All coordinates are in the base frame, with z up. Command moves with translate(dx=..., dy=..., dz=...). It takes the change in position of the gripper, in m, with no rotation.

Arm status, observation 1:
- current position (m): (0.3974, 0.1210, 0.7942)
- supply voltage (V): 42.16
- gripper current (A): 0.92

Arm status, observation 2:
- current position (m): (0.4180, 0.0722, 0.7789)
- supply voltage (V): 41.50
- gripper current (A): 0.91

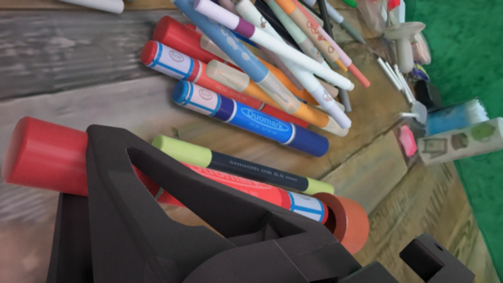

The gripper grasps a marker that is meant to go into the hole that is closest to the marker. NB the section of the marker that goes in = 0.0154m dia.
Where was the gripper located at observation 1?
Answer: (0.3974, 0.1210, 0.7942)

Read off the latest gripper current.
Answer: 0.91 A

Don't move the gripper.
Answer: translate(dx=0.0000, dy=0.0000, dz=0.0000)
